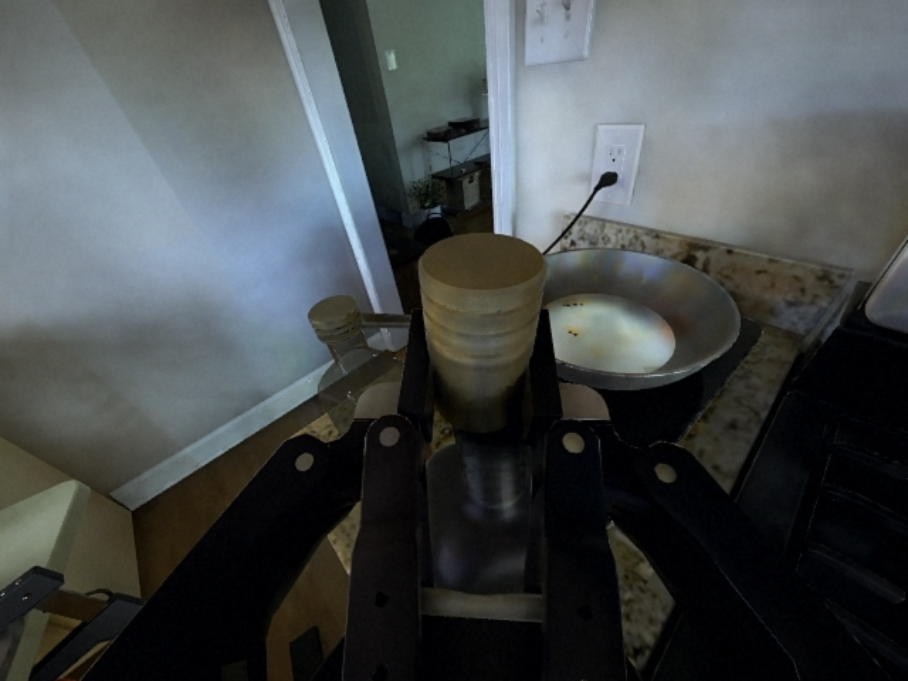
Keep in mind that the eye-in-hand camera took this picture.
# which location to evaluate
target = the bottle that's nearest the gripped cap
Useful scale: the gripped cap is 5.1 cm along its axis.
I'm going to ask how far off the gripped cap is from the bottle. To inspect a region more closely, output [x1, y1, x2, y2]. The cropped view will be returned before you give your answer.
[360, 210, 660, 510]
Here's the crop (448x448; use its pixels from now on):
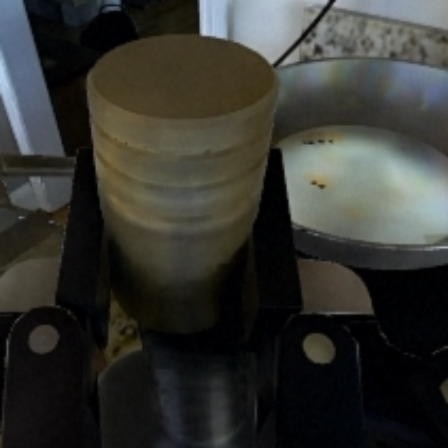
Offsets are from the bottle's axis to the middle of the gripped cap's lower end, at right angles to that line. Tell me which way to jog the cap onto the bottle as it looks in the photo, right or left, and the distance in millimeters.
Right, 3 millimeters
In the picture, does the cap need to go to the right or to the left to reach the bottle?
It needs to go to the right.
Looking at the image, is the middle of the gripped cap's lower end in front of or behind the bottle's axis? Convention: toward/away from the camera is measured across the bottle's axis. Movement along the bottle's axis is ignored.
In front
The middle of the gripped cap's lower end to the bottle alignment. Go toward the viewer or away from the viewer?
Away
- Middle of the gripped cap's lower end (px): (176,277)
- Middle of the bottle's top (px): (191,289)
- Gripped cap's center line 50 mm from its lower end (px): (181,77)
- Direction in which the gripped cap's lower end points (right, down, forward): [0.03, 0.76, 0.65]
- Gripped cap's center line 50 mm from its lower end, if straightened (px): (153,78)
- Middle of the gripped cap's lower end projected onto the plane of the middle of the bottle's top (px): (179,298)
